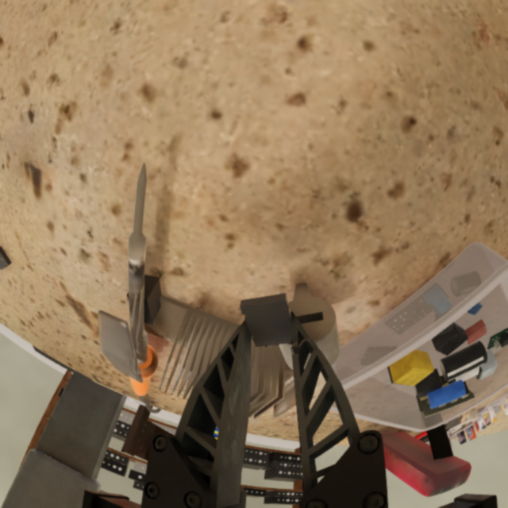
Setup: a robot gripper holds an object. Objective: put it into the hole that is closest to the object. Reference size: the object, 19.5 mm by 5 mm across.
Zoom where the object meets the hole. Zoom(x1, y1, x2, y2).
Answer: zoom(190, 280, 340, 430)
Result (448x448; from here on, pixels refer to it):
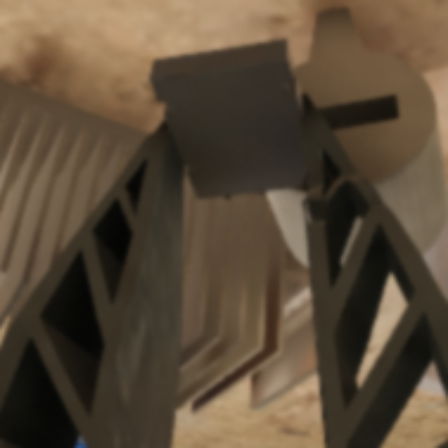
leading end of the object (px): [261, 194]
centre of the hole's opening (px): [339, 116]
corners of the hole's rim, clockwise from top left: [282, 114], [396, 94], [399, 118], [282, 138]
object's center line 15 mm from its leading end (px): [239, 128]
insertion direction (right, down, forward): [0.30, 0.81, 0.50]
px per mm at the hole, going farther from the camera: 4.3
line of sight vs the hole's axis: 43°
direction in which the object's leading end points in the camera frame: [0.26, 0.86, 0.43]
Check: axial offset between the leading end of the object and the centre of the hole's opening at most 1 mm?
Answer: yes
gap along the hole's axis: 0 mm
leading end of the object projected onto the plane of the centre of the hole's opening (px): [262, 196]
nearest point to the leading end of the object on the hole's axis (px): [339, 114]
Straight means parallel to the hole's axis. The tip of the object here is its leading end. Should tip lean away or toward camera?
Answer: away
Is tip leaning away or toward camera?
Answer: toward
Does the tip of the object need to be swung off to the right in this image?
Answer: Yes.
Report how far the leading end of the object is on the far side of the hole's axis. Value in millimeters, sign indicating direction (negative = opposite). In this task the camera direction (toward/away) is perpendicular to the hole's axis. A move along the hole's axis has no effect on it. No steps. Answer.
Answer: -11
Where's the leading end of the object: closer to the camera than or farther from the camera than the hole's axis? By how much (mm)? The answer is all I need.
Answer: 11 mm closer
